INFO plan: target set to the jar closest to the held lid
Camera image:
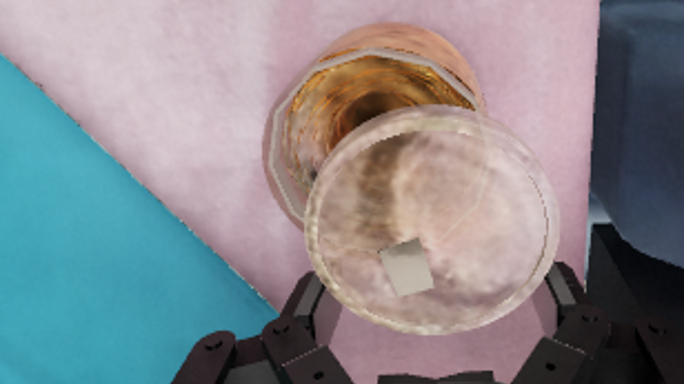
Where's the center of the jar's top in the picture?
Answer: [380, 160]
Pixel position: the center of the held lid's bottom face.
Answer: [432, 217]
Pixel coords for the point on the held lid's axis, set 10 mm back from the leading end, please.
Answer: [432, 234]
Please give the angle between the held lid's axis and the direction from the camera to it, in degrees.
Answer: 34.2
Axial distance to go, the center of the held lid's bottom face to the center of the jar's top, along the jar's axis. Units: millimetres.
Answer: 3.3 mm
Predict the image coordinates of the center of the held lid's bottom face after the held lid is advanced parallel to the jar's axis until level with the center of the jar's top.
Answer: [432, 212]
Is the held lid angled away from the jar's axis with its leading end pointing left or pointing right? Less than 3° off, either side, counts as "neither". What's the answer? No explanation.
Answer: neither
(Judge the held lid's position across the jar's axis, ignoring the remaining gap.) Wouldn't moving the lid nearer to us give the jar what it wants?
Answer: Yes
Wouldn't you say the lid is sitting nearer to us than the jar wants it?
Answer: No
